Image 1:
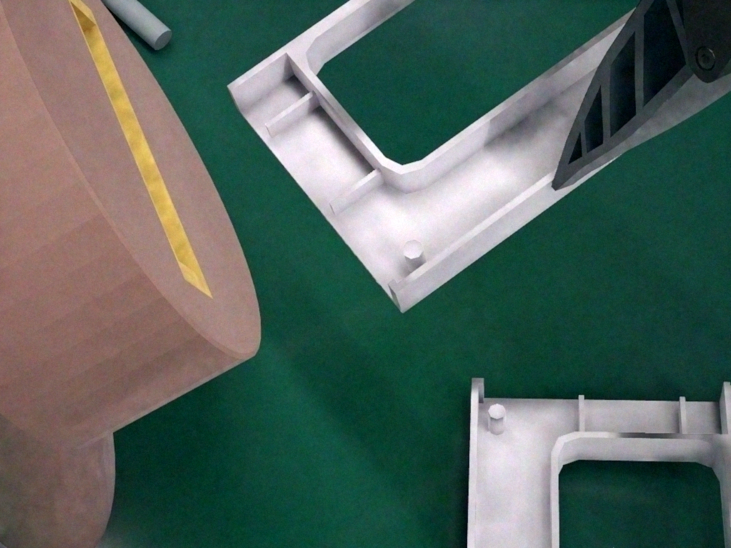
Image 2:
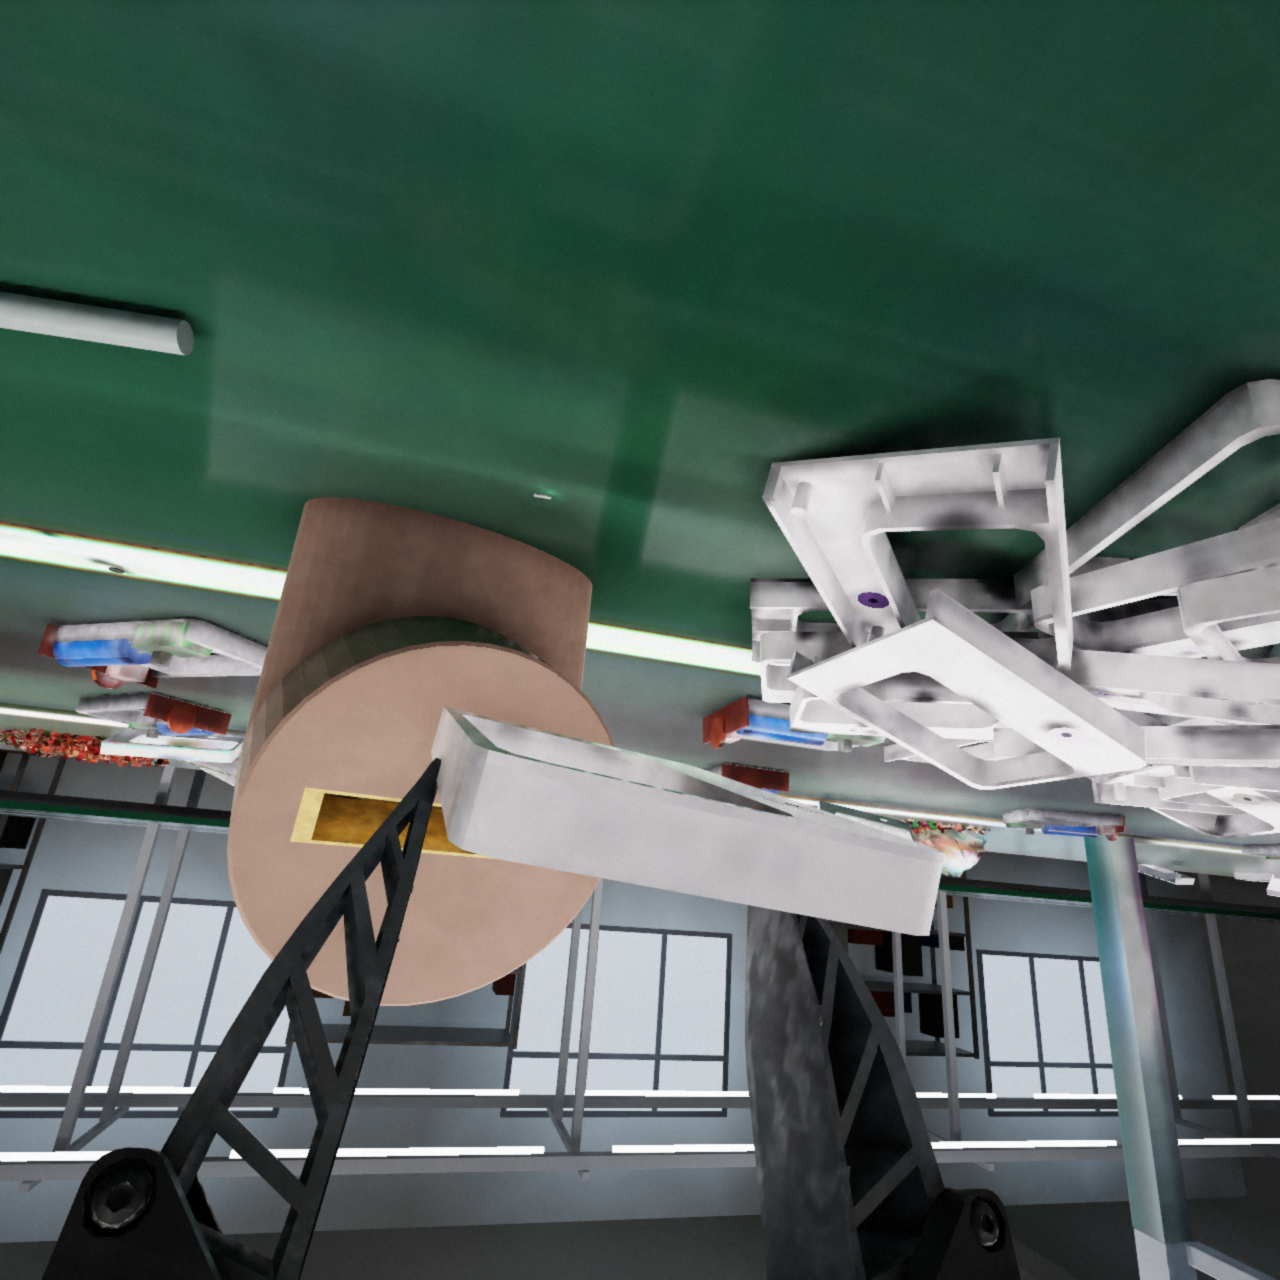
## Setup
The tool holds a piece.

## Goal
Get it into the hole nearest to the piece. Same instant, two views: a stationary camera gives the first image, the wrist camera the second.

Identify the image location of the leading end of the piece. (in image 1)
[312, 197]

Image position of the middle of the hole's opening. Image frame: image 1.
[134, 136]

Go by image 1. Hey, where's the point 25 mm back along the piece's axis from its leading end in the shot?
[406, 130]

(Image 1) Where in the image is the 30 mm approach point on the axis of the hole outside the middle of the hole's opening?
[262, 63]

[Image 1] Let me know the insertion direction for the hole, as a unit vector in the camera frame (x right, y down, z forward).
[-0.87, 0.47, 0.14]

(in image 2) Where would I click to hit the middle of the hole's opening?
[448, 830]

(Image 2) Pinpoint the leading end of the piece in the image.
[568, 758]

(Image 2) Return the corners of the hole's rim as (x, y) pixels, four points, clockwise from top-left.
[324, 793], [565, 821], [553, 861], [311, 839]

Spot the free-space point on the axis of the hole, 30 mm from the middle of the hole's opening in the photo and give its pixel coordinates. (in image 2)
[476, 885]

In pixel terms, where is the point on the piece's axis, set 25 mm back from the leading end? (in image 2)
[592, 772]

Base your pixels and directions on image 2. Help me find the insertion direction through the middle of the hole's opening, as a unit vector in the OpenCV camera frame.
[-0.45, -0.19, 0.87]

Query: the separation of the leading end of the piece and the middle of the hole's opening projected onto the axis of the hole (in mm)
22.9 mm

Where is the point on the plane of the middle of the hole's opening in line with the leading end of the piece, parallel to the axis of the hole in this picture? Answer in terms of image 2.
[538, 730]

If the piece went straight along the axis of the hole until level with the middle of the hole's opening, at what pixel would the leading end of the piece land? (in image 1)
[221, 247]

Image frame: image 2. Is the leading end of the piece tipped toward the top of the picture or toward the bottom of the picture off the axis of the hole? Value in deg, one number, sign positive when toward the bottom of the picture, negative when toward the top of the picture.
14

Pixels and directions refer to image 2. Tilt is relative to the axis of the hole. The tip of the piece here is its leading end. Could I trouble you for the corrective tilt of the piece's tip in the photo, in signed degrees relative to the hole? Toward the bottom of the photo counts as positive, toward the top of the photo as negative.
-14°

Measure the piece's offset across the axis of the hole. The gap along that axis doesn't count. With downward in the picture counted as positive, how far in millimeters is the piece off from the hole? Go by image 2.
-23.6 mm

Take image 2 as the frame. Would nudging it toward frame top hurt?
Yes

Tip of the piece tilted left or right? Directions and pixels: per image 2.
Right

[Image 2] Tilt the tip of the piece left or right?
Left

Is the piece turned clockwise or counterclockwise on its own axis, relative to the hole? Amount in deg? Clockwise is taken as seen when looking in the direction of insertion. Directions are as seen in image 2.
Clockwise, 1°

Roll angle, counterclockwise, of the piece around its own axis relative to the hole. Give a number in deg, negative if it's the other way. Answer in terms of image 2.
-1

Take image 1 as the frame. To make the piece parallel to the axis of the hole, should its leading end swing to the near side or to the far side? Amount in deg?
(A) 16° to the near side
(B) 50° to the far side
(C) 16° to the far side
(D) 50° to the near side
C

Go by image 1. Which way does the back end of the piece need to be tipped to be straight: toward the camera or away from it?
The back end needs to be tipped toward the camera.
